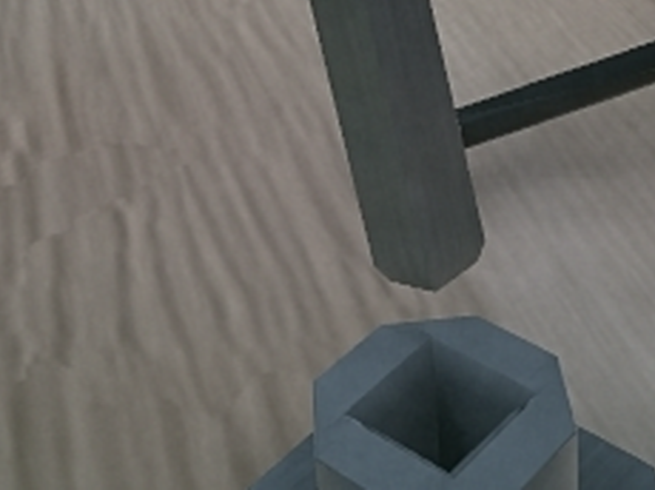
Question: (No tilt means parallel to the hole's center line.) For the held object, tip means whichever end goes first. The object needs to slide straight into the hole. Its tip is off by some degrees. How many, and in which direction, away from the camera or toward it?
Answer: 13 degrees, toward the camera.
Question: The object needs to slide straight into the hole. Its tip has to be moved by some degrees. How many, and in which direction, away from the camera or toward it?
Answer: 13 degrees, away from the camera.
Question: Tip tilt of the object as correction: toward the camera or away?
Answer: As correction, the tip should be tilted 13° away from the camera.
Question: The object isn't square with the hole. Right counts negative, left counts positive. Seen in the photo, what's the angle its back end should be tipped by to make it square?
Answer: -10°
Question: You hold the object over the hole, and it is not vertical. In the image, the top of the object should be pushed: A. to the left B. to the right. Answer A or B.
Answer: B
